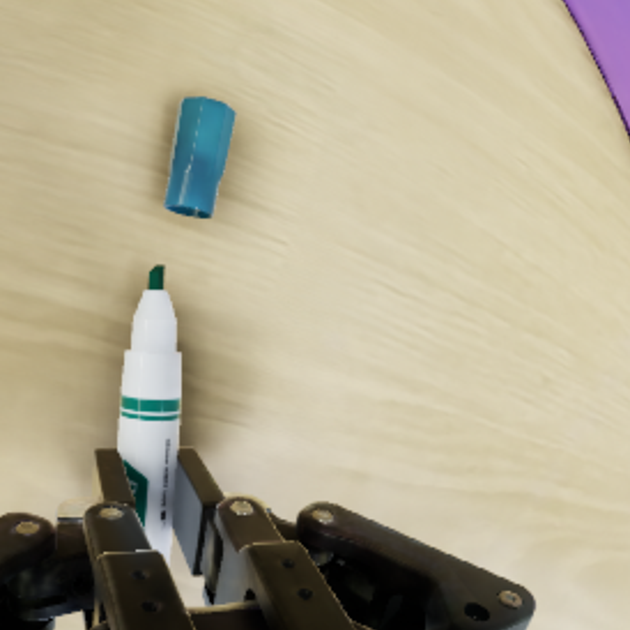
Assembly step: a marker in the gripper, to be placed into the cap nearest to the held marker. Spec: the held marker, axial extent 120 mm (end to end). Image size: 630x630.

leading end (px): (158, 264)
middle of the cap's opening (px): (188, 211)
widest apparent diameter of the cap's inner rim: 45 px
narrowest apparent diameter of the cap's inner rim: 8 px
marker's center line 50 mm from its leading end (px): (149, 440)
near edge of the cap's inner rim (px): (189, 207)
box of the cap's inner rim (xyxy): [165, 205, 210, 218]
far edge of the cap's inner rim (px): (186, 215)
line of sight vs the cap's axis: 79°
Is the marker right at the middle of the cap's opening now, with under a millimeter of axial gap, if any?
no
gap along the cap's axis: 17.0 mm
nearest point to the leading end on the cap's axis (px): (176, 269)
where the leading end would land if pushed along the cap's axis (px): (169, 206)
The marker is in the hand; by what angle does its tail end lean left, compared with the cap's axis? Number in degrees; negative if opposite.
-10
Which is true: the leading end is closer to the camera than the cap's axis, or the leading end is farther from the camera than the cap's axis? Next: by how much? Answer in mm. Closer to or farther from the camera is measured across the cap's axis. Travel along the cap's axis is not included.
Unclear from this view: probably between 5.0 mm closer and 10.0 mm farther. I'd look again from closer, or from another side.
